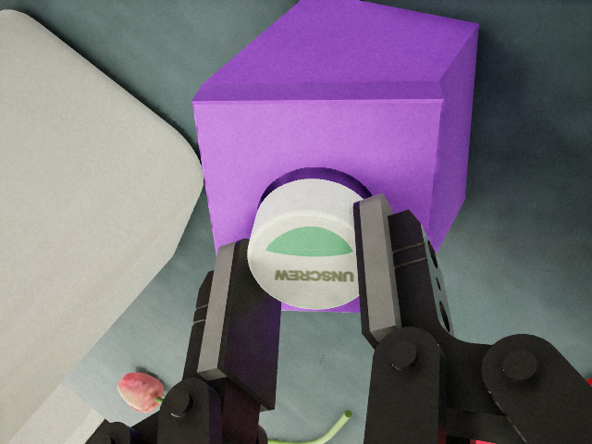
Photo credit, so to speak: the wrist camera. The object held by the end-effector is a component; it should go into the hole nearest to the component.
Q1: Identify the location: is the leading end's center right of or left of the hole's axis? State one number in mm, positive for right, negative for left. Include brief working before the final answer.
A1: Leading end at [315, 230], hole at [317, 221]
Gap along the axis ≈ 4.0 mm
Pushed straight in, it lands at [316, 221]
Its miss has a component of 1.0 px left
Scale that way ≈ 3.78 px/mm
Offset = 1.0 / 3.78 = 0.3 mm
=> -0.3
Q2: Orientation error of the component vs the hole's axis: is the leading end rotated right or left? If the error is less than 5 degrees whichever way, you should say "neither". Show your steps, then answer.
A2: Leading end at [315, 230]
10 mm back along its center line: [311, 254]
If it were straight, that would be at [313, 253]
The difference has a component of 1.1 px left
At about 4.09 px/mm, that's 1.1 / 4.09 = 0.3 mm
Its rear end leans asin(0.3 / 10) = 2° that way, so its leading end points right
=> neither
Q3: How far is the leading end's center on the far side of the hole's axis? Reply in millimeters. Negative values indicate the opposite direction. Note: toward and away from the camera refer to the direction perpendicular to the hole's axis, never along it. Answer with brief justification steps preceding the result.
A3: Leading end at [315, 230], hole at [317, 221]
Gap along the axis ≈ 4.0 mm
Pushed straight in, it lands at [316, 221]
Its miss has a component of 0.5 px away from the camera
Scale that way ≈ 3.11 px/mm
Offset = 0.5 / 3.11 = 0.2 mm
=> 0.2
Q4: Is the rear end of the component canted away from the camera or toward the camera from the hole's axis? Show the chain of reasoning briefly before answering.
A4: If it were straight, the component would be seen about 35° from end-on
It's seen about 38° from end-on
Its rear end leans 38 - 35 = 3° away from the camera, so its leading end points toward the camera
=> Away
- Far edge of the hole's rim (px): [312, 268]
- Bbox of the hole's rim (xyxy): [256, 166, 379, 269]
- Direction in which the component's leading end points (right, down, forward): [0.12, -0.59, 0.80]
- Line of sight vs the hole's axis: 34 degrees
